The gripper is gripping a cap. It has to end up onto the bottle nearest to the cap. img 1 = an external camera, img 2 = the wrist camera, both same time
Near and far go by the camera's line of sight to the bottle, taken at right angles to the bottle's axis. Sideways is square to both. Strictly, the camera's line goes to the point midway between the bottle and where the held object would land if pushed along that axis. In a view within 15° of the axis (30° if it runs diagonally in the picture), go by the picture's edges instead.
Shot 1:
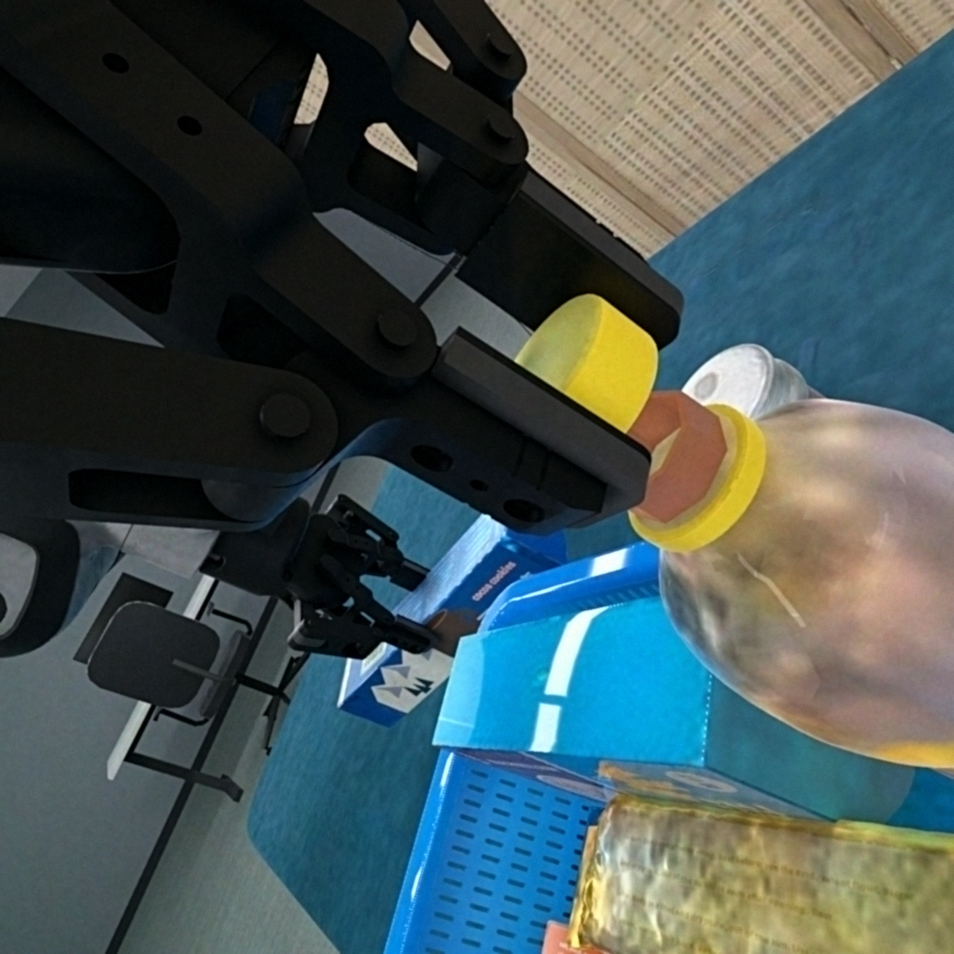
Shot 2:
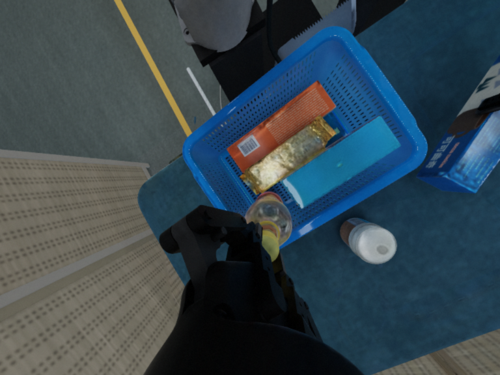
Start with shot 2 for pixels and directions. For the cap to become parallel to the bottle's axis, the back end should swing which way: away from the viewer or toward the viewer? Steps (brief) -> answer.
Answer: If it were straight, the cap would be seen about 24° from end-on
It's seen about 25° from end-on
Its back end leans 25 - 24 = 1° away from the viewer, so its leading end points toward the viewer
Answer: toward
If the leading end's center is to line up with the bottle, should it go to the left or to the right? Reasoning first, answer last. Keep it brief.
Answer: Leading end at [264, 243], bottle at [266, 237]
Gap along the axis ≈ 12.0 mm
Pushed straight on, it lands at [264, 239]
Its miss has a component of 1.9 px to the left
Scale that way ≈ 0.91 px/mm
Offset = 1.9 / 0.91 = 2.1 mm
Answer: right
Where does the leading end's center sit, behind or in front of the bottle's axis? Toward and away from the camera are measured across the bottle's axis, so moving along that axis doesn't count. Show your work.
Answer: Shot 2: leading end at [264, 243], bottle at [266, 237]
Shot 1: leading end at [599, 406], bottle at [639, 443]
Let g be the gap along the axis, d the offset away from shot 2's camera, and s the offset to the right in shot 2
s ≈ -2.1 mm
In shot 2 it looks 5.9 mm out along the axis: 0.37 g + 0.93 d + 0.01 s = 5.9
In shot 1 it looks 9.3 mm out along the axis: 0.86 g + 0.02 d + 0.5 s = 9.3
Solving: g = 12.0 mm, d = 1.6 mm
Answer: behind
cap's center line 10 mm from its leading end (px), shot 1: [556, 376]
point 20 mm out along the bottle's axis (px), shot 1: [555, 389]
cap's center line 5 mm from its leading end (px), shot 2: [264, 245]
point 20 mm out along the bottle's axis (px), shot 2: [266, 245]
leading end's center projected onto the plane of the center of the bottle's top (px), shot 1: [649, 438]
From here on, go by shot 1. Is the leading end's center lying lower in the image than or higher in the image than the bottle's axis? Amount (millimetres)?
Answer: 1.7 mm higher
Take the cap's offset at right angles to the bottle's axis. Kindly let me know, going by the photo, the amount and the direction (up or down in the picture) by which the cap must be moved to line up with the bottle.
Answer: Down, 1.7 mm
